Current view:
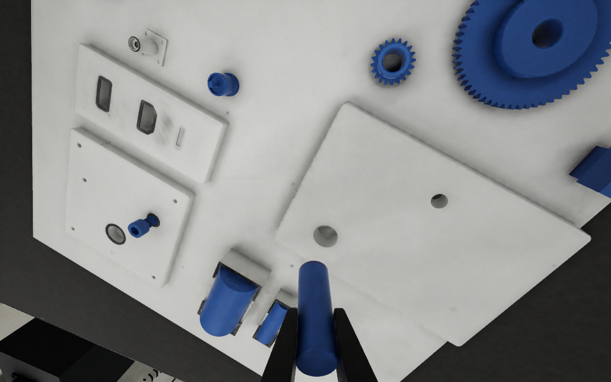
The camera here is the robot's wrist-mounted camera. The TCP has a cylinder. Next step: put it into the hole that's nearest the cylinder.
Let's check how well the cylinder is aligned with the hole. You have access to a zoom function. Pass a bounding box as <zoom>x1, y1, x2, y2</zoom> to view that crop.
<zoom>210, 162, 430, 382</zoom>
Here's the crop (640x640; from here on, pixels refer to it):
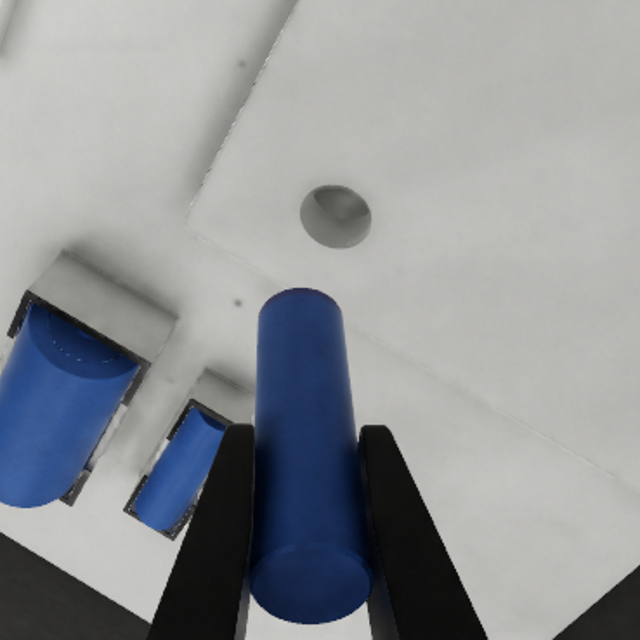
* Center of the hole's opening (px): [335, 217]
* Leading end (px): [300, 320]
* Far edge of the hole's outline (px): [325, 246]
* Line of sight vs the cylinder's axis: 41 degrees
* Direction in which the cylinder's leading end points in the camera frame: [0.00, -0.40, 0.92]
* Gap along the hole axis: 38.2 mm
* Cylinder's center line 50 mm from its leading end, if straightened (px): [215, 561]
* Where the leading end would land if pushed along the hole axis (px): [336, 217]
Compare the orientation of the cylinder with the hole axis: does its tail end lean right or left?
Right
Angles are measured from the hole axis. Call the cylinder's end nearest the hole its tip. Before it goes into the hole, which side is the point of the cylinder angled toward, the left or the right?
It's angled toward the left.
